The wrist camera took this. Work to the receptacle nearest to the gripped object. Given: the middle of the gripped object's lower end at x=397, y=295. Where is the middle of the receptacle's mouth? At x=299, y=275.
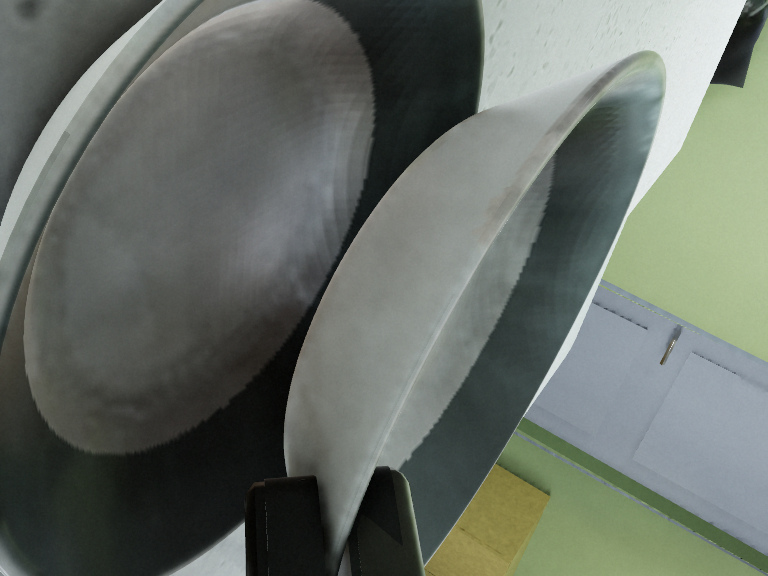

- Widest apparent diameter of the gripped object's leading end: 387 px
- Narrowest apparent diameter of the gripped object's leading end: 125 px
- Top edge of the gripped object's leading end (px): x=489, y=130
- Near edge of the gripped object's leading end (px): x=331, y=254
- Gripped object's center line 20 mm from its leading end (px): x=514, y=359
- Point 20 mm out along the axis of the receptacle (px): x=434, y=351
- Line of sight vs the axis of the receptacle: 64 degrees
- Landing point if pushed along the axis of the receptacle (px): x=370, y=281

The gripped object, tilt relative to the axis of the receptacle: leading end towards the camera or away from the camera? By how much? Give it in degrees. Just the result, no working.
0 degrees

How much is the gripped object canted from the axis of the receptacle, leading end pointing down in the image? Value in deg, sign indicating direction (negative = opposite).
0

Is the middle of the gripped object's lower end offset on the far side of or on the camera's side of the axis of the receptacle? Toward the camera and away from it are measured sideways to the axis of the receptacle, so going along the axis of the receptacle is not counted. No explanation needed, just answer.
Far side

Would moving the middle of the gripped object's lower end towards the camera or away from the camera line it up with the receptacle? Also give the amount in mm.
Towards, 22.7 mm
